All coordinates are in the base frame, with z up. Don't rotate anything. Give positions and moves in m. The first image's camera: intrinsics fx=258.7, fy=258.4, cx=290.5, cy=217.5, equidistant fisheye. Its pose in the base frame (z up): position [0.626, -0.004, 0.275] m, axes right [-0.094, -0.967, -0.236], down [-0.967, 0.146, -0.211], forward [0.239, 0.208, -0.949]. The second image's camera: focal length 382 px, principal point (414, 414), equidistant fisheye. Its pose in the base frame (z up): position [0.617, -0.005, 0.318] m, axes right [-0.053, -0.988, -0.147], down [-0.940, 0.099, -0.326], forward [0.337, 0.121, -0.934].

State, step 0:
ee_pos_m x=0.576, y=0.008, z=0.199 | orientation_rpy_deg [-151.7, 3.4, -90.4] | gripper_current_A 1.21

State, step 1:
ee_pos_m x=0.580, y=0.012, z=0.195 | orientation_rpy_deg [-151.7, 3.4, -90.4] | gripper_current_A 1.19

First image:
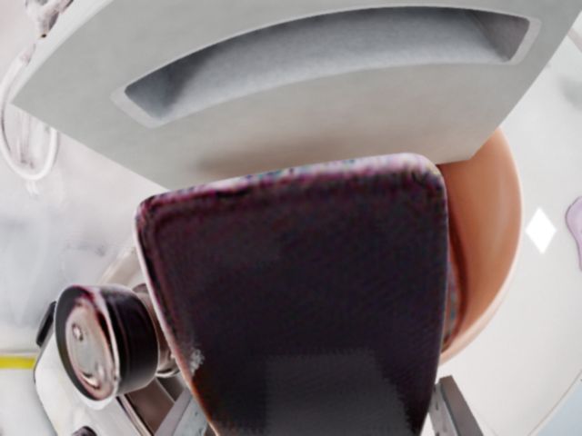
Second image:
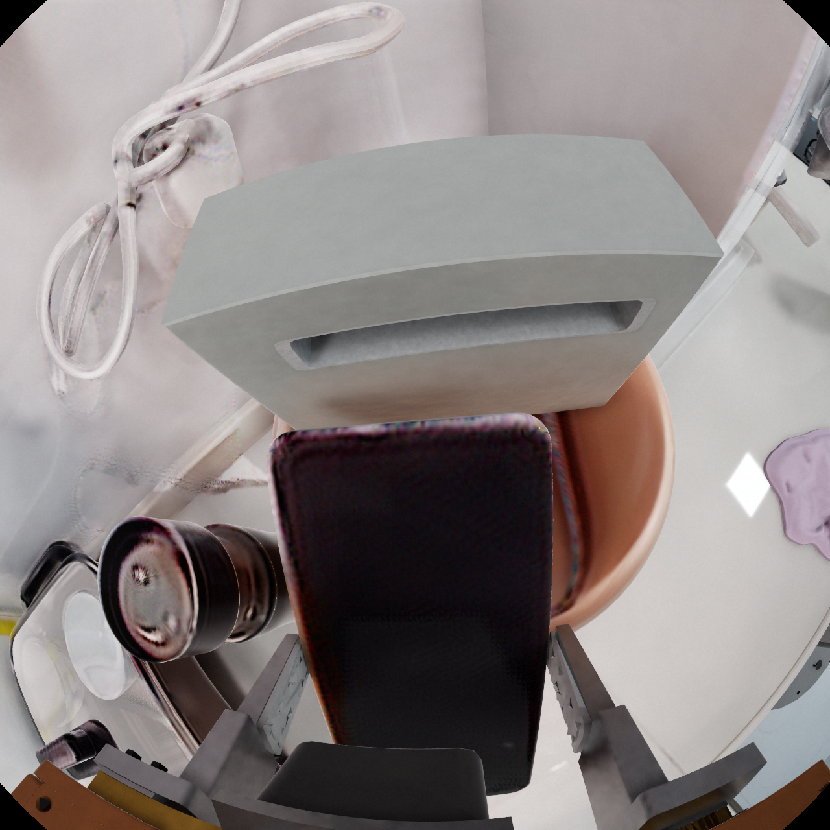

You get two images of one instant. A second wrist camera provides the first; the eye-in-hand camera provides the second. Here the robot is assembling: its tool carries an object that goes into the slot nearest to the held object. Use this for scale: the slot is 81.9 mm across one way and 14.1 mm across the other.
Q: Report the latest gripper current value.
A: 1.19 A

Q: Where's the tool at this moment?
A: x=0.580, y=0.012, z=0.195

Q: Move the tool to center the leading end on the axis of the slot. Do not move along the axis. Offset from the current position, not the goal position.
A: x=0.001, y=-0.021, z=0.019

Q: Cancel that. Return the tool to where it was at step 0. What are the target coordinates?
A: x=0.576, y=0.008, z=0.199
